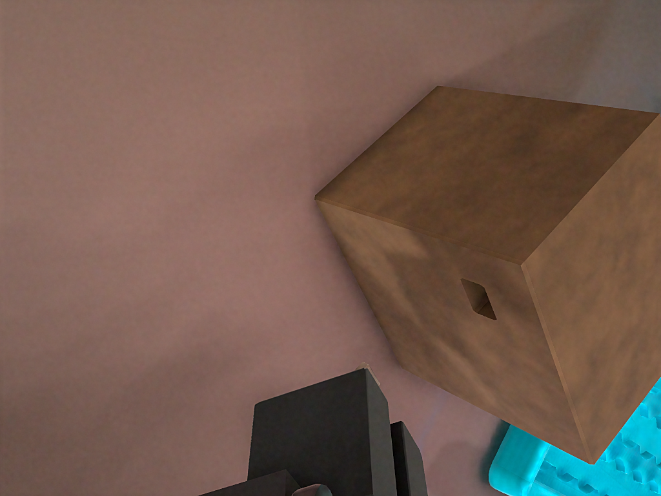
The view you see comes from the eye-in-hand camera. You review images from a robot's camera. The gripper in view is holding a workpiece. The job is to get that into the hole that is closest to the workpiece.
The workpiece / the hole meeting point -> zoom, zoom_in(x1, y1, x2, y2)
zoom_in(290, 180, 520, 410)
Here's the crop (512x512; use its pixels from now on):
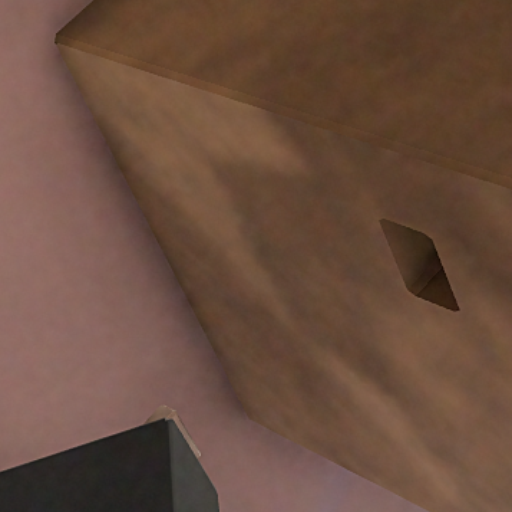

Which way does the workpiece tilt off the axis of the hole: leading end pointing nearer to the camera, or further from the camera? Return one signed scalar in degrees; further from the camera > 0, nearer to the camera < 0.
1

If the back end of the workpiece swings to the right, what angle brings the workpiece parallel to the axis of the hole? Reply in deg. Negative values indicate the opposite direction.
-1
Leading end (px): (182, 429)
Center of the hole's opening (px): (419, 265)
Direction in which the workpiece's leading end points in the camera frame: [0.66, -0.64, 0.38]
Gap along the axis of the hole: 19 mm
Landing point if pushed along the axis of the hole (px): (376, 223)
